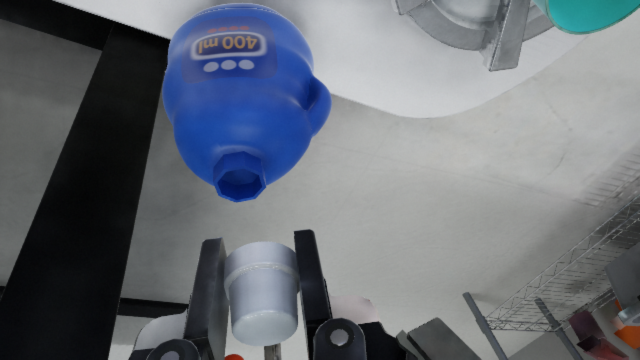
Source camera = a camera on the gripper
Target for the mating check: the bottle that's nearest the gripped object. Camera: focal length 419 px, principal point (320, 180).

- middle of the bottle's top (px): (239, 185)
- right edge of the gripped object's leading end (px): (299, 262)
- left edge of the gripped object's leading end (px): (223, 268)
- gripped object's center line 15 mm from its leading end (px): (264, 304)
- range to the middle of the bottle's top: 16.1 cm
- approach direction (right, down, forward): [-0.15, -0.70, 0.70]
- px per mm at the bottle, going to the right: 2.7
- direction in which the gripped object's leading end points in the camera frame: [-0.15, -0.65, 0.75]

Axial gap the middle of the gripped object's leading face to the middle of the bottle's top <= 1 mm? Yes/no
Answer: no
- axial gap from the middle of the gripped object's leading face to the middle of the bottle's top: 33.4 mm
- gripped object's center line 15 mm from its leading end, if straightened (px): (264, 306)
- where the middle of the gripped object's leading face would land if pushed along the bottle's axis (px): (257, 192)

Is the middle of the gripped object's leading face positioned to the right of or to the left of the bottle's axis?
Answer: right

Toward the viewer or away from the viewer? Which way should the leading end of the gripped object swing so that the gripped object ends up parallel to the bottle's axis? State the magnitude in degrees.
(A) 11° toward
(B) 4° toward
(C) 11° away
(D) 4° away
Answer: B

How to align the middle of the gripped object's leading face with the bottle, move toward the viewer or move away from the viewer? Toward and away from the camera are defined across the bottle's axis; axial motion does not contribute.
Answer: toward

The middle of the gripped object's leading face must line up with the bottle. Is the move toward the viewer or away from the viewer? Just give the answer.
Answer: toward
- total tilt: 4°
